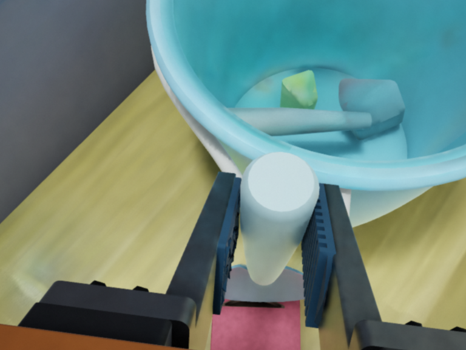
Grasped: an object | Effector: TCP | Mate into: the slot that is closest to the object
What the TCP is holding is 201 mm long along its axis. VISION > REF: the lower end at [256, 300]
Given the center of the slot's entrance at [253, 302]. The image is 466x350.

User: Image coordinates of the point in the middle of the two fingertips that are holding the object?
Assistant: [274, 210]
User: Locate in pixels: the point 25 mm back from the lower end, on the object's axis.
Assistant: [257, 293]
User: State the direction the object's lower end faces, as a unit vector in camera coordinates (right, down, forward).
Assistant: [-0.01, 0.45, 0.90]
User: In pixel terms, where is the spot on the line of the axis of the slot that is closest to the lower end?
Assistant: [253, 300]
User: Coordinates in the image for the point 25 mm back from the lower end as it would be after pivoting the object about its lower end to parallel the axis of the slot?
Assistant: [256, 296]
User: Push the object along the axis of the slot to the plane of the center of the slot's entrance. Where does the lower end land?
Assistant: [256, 302]
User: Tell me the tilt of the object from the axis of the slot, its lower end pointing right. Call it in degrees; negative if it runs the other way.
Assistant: -1
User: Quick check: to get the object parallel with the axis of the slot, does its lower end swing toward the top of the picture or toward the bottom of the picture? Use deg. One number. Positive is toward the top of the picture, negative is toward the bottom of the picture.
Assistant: +5
